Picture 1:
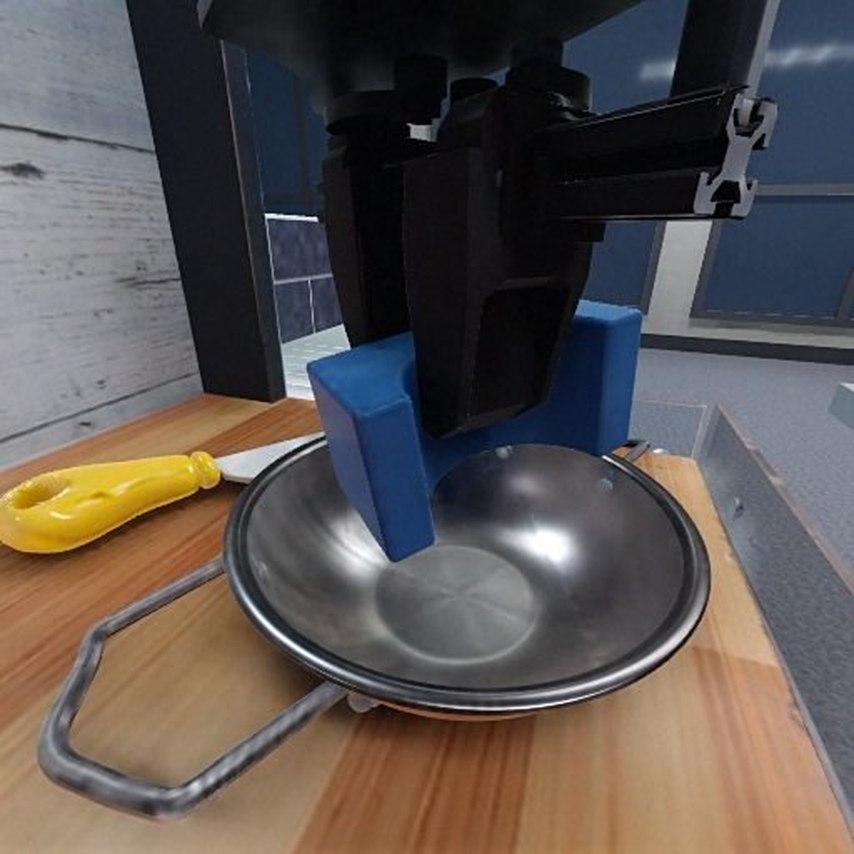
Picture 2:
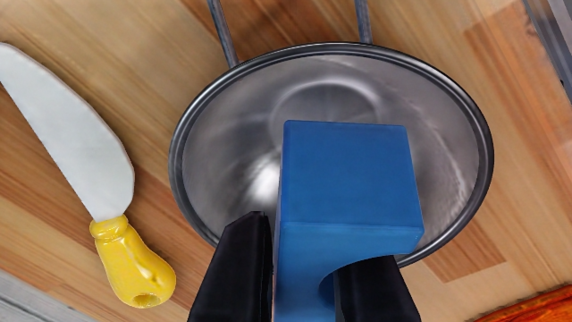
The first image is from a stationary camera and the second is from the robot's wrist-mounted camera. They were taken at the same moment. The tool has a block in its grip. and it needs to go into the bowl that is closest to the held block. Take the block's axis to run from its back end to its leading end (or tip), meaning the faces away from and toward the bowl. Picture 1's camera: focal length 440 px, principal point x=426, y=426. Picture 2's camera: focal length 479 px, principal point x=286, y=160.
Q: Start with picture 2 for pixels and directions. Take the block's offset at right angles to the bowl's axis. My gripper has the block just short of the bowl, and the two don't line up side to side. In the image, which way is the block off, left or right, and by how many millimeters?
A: Right, 0.7 mm
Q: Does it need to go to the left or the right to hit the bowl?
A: left
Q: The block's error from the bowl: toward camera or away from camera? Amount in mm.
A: Toward camera, 5.6 mm.
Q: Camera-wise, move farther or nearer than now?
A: Farther
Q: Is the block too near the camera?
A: Yes
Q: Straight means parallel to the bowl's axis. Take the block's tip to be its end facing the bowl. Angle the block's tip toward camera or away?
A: away
